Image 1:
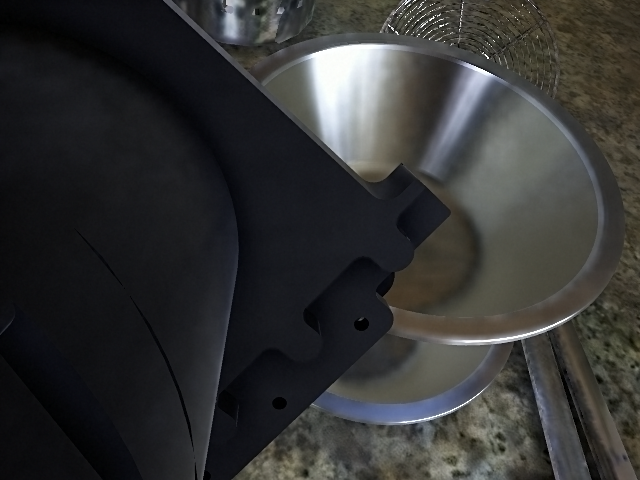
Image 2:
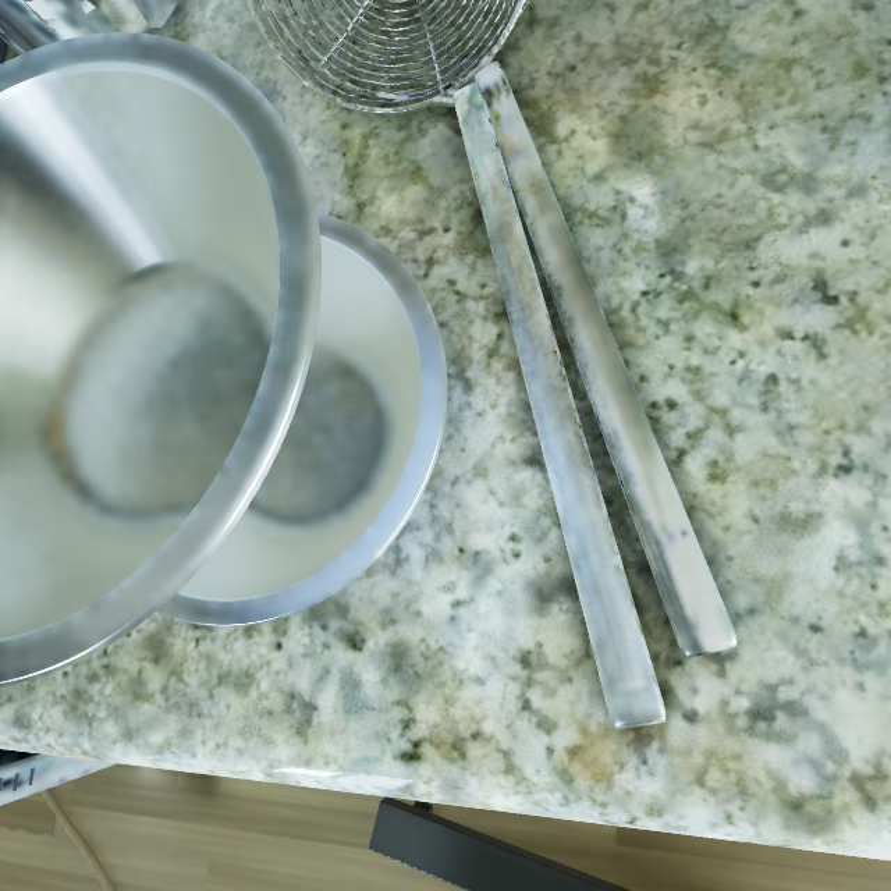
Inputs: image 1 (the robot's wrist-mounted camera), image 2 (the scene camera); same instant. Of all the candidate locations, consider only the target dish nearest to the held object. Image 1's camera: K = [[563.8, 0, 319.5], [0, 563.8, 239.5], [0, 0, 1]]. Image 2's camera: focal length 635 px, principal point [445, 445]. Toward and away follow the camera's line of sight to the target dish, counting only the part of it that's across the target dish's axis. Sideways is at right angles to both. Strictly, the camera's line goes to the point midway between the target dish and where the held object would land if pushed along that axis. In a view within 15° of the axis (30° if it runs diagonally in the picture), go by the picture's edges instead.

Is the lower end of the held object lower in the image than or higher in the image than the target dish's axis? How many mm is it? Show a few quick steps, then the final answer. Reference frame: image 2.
Leading end at [168, 394], target dish at [237, 403]
Gap along the axis ≈ 32.2 mm
Pushed straight in, it lands at [234, 422]
Its miss has a component of 18.7 px down in the image
Scale that way ≈ 3.08 px/mm
Offset = 18.7 / 3.08 = 6.1 mm
Answer: 6.1 mm lower
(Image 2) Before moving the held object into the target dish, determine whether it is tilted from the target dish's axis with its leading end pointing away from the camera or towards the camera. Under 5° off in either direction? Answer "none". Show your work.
Leading end at [168, 394]
30 mm back along its center line: [79, 356]
If it were straight, that would be at [82, 357]
The difference has a component of 2.7 px away from the camera
At about 3.28 px/mm, that's 2.7 / 3.28 = 0.8 mm
Its tail end leans asin(0.8 / 30) = 2° that way, so its leading end points towards the camera
Answer: none
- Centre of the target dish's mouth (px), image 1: [371, 269]
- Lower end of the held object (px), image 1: [387, 239]
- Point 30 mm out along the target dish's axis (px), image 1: [389, 230]
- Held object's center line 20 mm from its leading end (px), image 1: [400, 207]
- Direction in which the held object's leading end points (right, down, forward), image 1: [-0.15, 0.60, 0.79]
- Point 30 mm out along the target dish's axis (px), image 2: [177, 374]
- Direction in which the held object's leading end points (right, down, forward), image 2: [0.28, 0.21, 0.94]
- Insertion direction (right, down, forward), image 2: [0.25, 0.21, 0.94]
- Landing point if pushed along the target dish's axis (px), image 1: [368, 281]
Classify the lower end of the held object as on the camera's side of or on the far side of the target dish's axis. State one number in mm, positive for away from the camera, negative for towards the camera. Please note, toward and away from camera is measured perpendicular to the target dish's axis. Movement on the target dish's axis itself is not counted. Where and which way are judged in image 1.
-6.4
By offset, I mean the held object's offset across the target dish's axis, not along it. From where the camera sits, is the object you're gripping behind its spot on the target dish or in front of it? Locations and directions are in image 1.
In front
